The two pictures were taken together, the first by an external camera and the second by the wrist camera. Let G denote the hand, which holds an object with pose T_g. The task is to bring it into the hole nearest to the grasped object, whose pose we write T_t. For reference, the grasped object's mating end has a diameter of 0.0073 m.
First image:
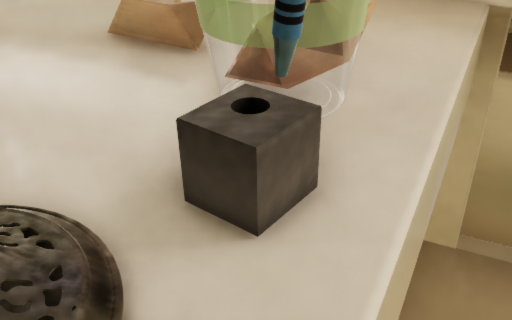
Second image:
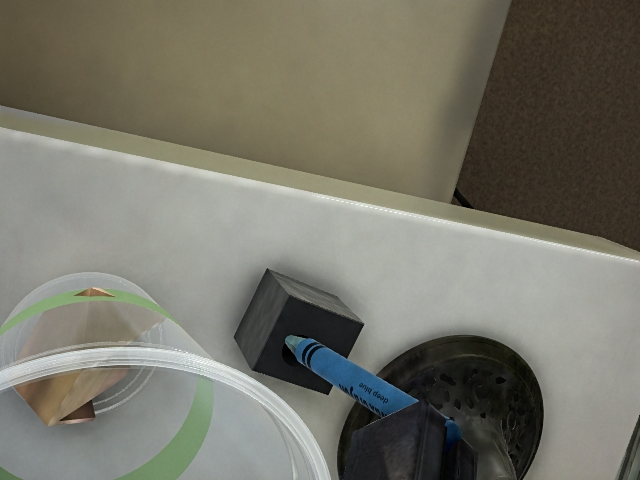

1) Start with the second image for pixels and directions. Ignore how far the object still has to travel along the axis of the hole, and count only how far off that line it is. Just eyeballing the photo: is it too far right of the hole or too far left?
It's too far left.

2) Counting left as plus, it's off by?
5.1 mm

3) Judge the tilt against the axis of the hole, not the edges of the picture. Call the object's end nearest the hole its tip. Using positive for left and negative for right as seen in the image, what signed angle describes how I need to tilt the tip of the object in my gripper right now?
-8°

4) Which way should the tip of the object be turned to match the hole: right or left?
Right

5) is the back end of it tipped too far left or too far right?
right

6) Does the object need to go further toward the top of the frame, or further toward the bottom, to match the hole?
Further toward the bottom

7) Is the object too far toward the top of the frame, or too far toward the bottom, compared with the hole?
Too far toward the top

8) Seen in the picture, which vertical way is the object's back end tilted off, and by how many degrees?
Up, 7°

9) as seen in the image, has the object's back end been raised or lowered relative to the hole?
it's been raised.

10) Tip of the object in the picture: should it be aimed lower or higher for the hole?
higher
